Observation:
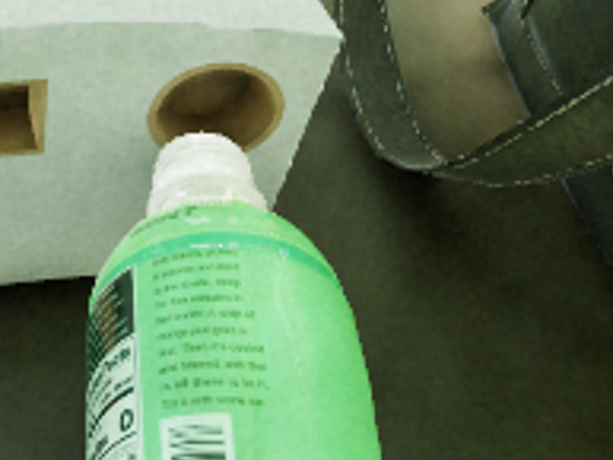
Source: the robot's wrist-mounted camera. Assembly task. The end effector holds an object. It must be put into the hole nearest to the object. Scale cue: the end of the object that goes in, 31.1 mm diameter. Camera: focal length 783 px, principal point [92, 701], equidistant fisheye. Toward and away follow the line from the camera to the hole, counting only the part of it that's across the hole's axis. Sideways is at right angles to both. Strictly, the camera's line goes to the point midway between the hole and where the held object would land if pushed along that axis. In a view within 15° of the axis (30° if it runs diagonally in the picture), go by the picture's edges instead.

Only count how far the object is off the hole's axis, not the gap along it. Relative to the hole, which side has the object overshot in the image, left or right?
Left

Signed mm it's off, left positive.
9.7 mm

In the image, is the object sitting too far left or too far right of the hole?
Left

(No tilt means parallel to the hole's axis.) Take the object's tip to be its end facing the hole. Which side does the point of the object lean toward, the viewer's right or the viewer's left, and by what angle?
The viewer's right, 9°

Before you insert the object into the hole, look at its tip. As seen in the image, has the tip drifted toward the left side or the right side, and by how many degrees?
The right side, 9 degrees

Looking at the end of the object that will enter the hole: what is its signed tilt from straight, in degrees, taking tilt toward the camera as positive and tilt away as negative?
-6°

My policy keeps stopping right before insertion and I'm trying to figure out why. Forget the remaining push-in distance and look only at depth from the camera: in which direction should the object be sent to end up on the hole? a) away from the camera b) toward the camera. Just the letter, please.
b

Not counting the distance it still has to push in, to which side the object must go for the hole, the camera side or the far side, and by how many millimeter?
To the camera side, 6.6 mm.
